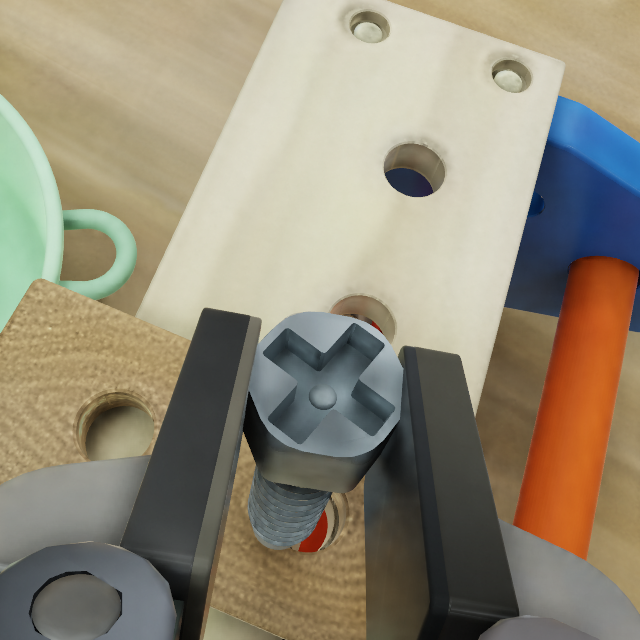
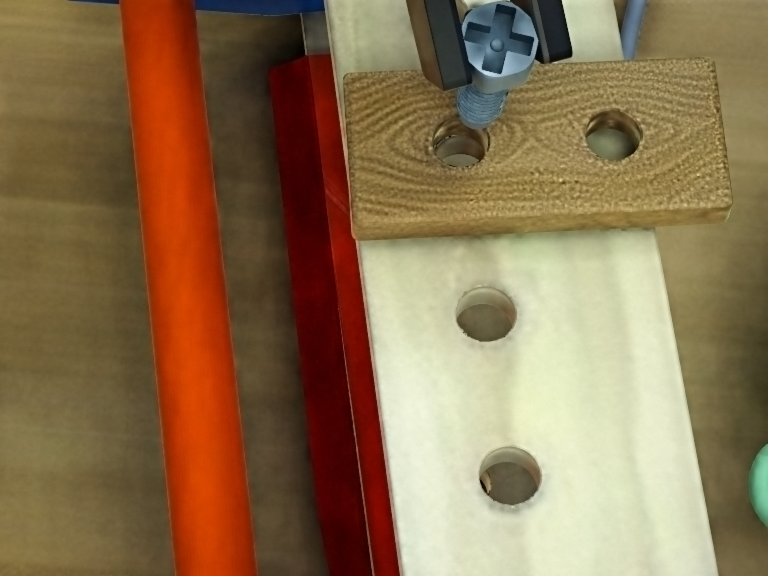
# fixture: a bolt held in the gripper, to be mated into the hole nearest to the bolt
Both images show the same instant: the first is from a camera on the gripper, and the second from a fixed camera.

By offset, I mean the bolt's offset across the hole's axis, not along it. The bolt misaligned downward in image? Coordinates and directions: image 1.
Yes

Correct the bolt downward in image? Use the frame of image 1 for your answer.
No

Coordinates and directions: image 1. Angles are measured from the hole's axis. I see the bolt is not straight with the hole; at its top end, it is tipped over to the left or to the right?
It is tipped to the right.

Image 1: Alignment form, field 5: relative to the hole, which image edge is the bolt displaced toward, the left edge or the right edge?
Left edge

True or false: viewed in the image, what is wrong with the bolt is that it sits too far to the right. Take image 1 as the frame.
False

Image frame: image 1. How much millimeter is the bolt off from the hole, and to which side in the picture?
5.4 mm to the left

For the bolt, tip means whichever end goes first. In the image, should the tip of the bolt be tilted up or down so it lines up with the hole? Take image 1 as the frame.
up
